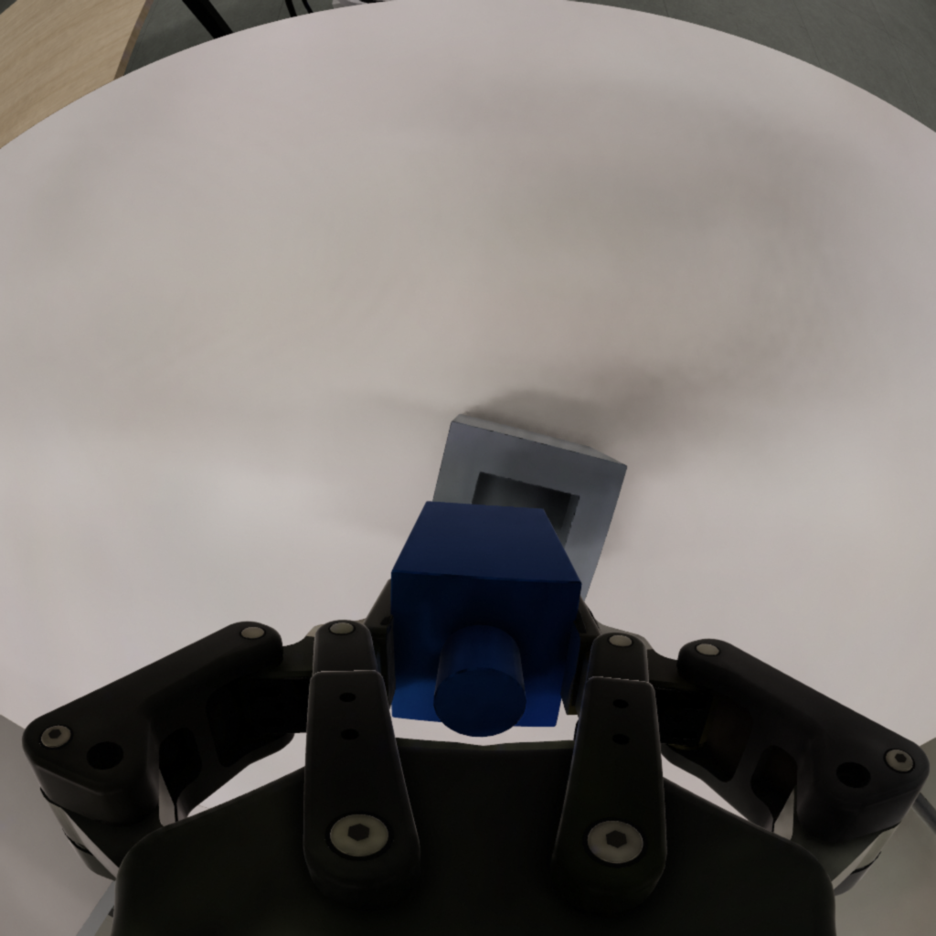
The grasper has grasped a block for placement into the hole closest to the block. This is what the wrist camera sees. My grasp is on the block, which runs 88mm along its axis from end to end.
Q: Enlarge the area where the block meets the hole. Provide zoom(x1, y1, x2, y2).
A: zoom(220, 410, 610, 800)
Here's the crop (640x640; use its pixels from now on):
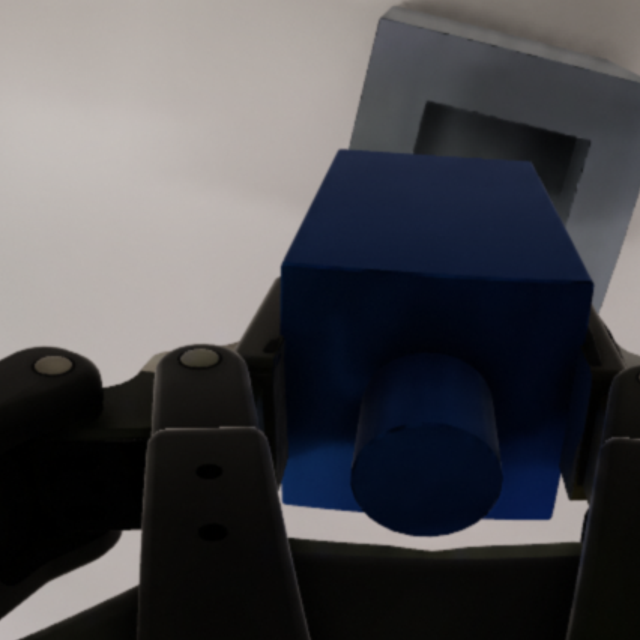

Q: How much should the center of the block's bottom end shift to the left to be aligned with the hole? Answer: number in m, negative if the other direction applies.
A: -0.0170

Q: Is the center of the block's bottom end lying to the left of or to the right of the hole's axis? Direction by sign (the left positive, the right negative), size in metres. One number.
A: 0.0170

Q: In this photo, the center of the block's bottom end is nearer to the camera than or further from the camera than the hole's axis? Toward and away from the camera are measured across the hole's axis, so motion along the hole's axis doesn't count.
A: Nearer

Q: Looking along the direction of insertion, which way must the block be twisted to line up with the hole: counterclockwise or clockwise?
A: clockwise

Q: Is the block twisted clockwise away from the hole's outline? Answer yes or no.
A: No
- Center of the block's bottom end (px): (428, 246)
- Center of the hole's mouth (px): (487, 201)
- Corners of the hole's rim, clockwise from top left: (425, 99), (591, 140), (544, 293), (385, 258)
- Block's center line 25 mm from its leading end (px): (428, 289)
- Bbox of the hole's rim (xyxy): [385, 99, 591, 293]
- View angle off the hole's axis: 18°
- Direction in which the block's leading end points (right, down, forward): [0.03, -0.16, 0.99]
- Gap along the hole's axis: 0.0525 m
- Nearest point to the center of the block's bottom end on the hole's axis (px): (504, 266)
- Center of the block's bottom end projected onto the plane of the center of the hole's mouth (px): (428, 185)
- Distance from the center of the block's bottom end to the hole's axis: 0.0186 m
